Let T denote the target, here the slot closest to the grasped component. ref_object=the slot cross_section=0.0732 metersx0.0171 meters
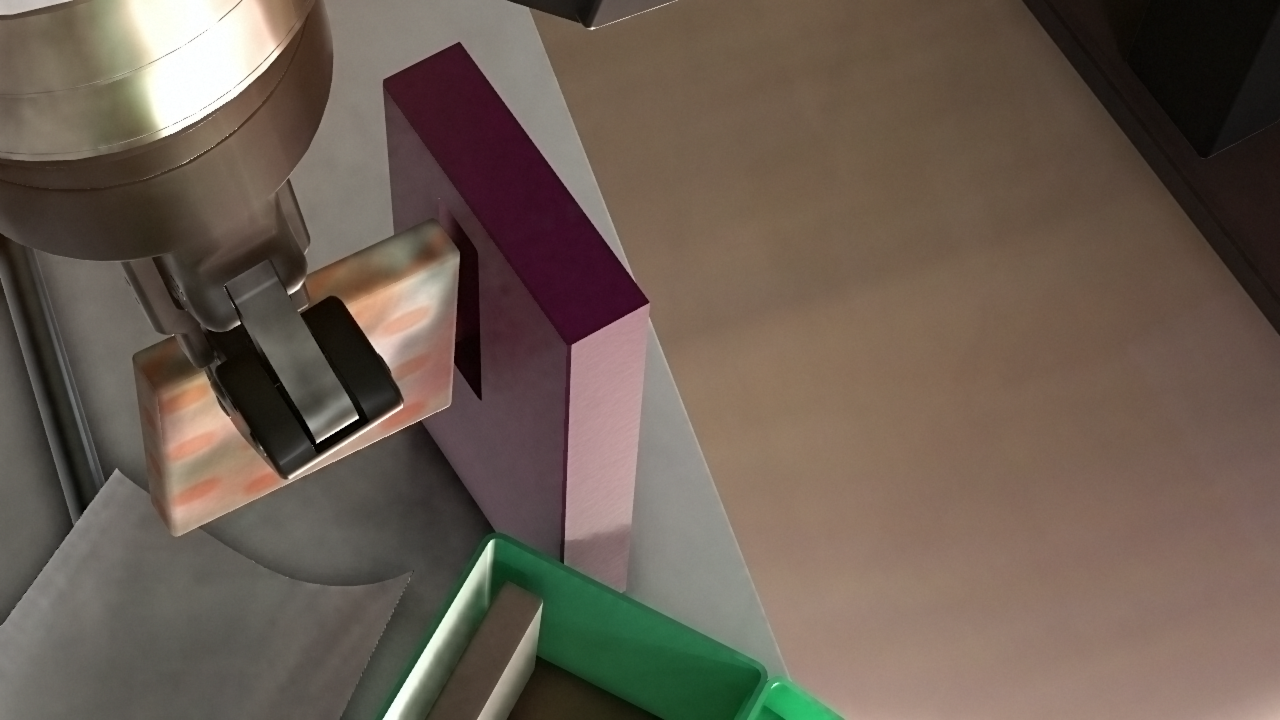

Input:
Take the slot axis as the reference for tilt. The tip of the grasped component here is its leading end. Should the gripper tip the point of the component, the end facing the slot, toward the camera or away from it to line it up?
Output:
Toward the camera

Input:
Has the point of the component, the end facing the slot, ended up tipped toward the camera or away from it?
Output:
Away from it
